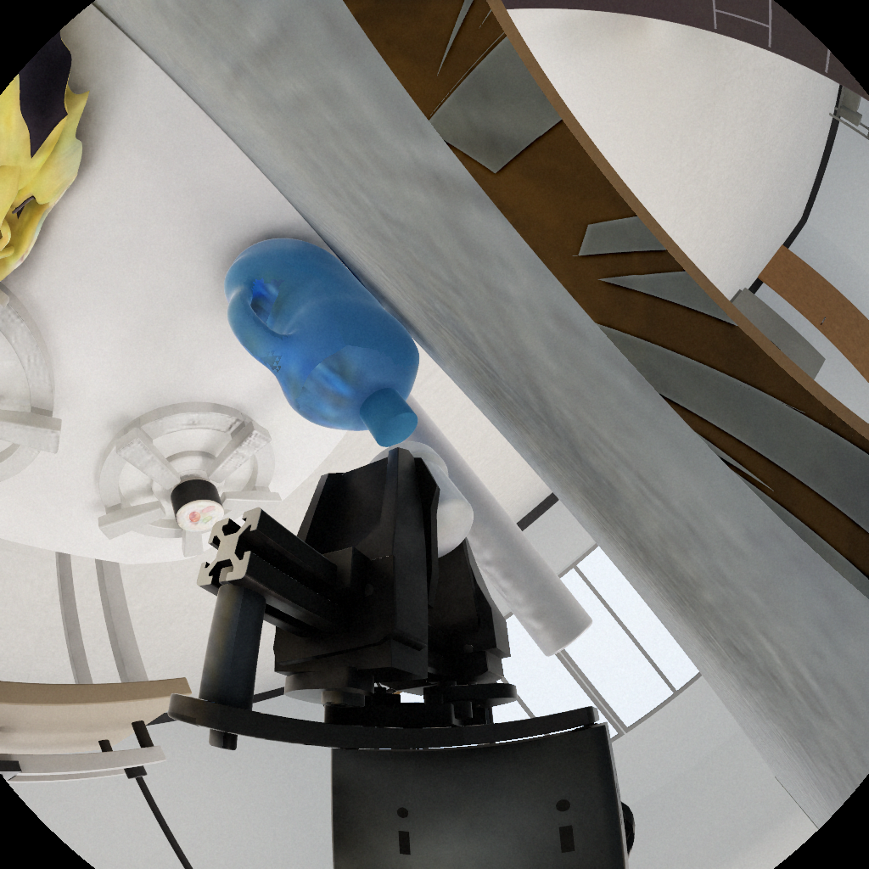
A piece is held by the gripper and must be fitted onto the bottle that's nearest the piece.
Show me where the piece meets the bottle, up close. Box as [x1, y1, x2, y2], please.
[310, 390, 510, 590]
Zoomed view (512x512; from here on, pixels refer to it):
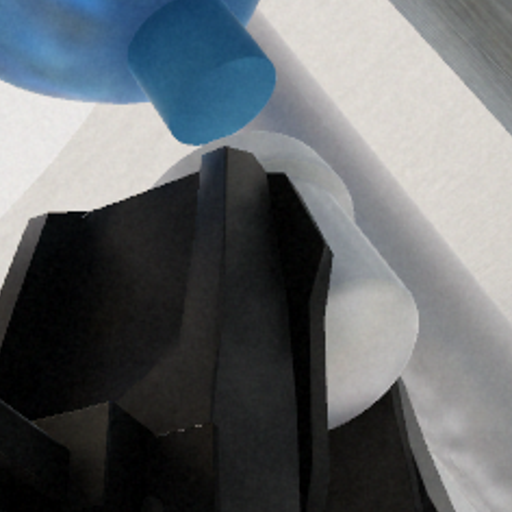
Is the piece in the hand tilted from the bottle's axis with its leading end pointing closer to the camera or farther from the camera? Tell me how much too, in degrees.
farther, 20 degrees
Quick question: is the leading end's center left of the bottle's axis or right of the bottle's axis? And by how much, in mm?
left, 8.0 mm
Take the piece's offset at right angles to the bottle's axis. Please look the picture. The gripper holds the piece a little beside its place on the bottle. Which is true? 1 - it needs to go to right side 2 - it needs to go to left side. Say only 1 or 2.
1
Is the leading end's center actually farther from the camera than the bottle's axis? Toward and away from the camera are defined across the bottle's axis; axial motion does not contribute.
no
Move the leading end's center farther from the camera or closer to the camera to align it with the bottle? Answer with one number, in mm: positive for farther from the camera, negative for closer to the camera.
+5.0
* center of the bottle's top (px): [225, 103]
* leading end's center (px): [231, 229]
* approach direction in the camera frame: [-0.55, -0.69, 0.48]
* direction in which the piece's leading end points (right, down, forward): [-0.48, -0.46, 0.75]
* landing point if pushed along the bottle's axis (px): [159, 123]
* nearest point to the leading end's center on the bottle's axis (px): [299, 204]
